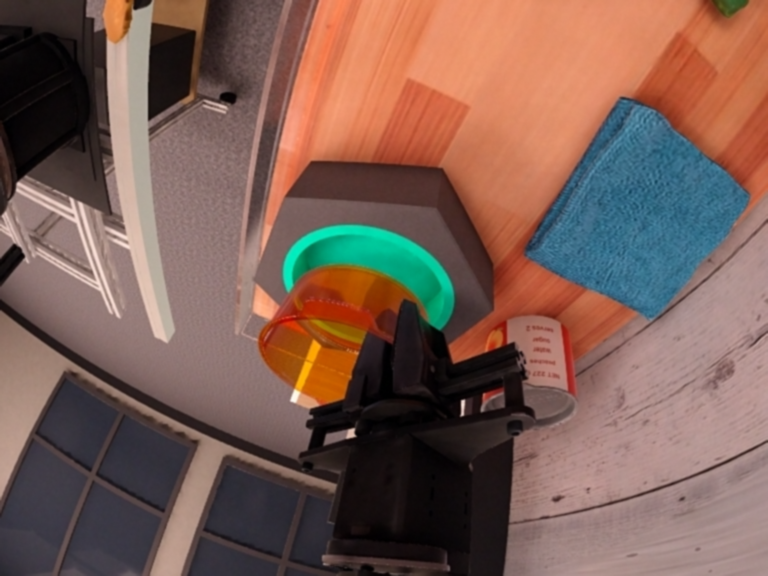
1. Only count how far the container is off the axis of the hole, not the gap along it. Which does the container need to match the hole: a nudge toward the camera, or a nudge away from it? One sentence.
It needs a nudge toward the camera.

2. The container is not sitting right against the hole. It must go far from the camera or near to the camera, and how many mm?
Near to the camera, by 12.2 mm.

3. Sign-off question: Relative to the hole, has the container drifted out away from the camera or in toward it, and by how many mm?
Out away from the camera, 12.2 mm
